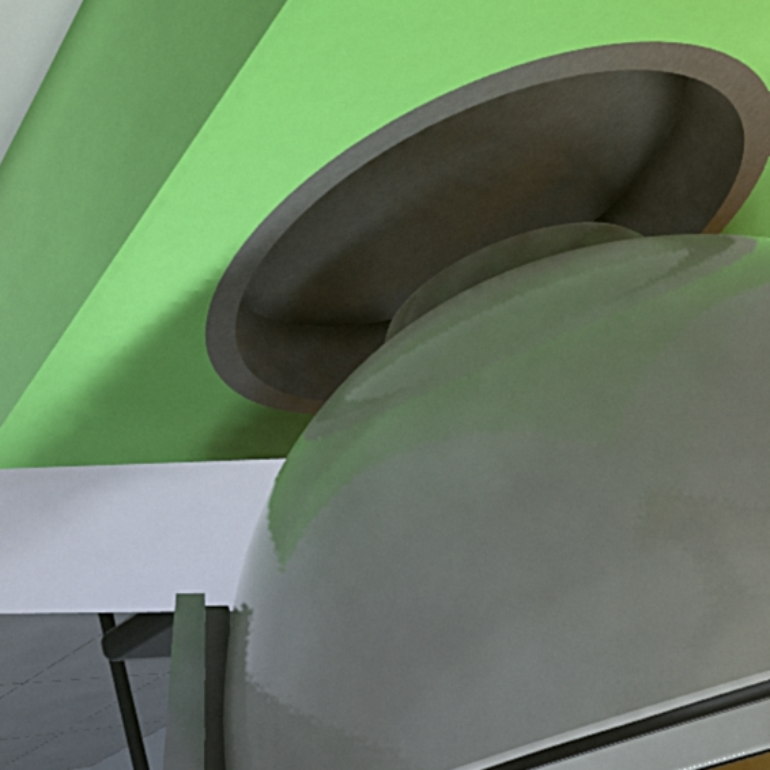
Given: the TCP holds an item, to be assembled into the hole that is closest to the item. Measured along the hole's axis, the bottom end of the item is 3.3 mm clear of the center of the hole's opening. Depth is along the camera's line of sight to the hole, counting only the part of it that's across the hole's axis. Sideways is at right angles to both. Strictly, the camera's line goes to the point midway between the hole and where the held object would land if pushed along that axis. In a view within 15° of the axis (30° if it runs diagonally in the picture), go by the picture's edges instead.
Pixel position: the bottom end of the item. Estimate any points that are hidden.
[516, 304]

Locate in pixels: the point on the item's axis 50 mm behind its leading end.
[661, 643]

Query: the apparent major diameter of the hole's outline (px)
552 px

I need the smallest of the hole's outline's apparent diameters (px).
249 px

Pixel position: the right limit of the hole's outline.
[744, 140]

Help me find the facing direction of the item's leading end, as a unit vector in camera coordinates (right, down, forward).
[-0.23, -0.83, 0.50]

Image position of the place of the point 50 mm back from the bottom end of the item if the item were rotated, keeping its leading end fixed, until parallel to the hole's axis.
[685, 635]

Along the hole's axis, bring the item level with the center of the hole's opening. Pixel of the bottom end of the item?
[506, 286]

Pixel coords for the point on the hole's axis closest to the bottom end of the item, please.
[497, 285]

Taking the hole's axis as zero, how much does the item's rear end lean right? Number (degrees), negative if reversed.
-3

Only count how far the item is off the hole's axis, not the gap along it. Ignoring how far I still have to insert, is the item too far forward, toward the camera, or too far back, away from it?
It's too far back.

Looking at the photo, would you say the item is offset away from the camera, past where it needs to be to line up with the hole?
Yes
